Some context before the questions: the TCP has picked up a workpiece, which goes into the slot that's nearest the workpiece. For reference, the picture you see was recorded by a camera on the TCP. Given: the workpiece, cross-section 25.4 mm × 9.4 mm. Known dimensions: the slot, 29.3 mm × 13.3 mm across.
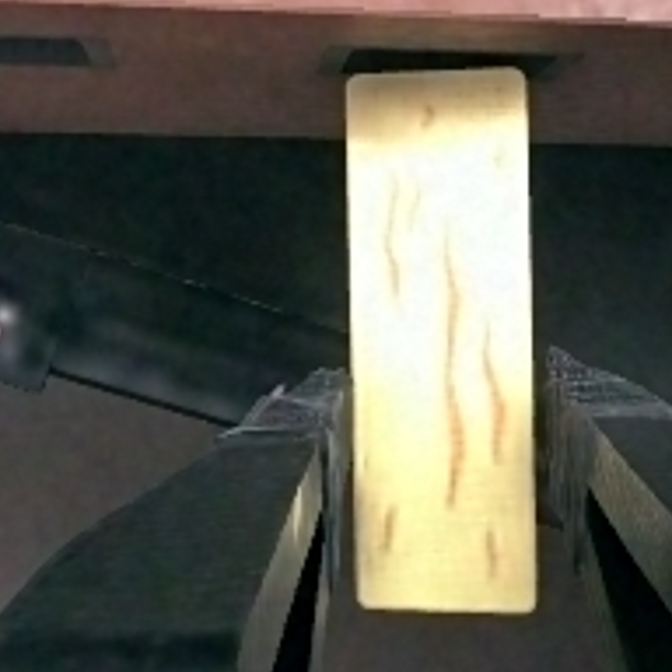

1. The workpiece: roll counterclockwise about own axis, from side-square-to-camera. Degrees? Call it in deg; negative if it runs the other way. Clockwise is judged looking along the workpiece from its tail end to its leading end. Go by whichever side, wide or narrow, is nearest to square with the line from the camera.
+3

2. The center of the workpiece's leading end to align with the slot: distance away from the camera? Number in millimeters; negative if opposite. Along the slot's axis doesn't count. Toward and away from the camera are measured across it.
-0.2

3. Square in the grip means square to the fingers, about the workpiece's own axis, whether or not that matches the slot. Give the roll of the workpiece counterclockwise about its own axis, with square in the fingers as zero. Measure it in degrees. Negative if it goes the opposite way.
+6

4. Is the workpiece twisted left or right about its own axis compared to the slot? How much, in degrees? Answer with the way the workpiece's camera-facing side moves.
16° left

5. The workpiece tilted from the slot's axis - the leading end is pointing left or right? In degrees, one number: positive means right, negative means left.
0

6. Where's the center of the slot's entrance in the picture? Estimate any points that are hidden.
(446, 65)

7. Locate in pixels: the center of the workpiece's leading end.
(436, 75)

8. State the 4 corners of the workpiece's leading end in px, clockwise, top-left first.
(344, 73), (525, 65), (524, 76), (354, 83)

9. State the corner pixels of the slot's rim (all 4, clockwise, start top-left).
(351, 49), (560, 56), (530, 79), (339, 73)

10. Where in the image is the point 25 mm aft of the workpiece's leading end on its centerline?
(439, 248)

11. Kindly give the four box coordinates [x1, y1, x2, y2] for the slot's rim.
[339, 49, 560, 79]

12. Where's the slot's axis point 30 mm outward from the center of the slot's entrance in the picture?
(449, 273)

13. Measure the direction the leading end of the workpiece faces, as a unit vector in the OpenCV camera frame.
[-0.02, -1.00, 0.01]

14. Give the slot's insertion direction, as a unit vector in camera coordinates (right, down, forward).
[0.00, -1.00, 0.10]

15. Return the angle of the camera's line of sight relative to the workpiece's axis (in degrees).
81

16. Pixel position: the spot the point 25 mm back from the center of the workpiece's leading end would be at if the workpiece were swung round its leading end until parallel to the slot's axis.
(438, 248)

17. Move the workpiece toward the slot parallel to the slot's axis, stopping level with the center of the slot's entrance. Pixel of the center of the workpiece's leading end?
(436, 65)
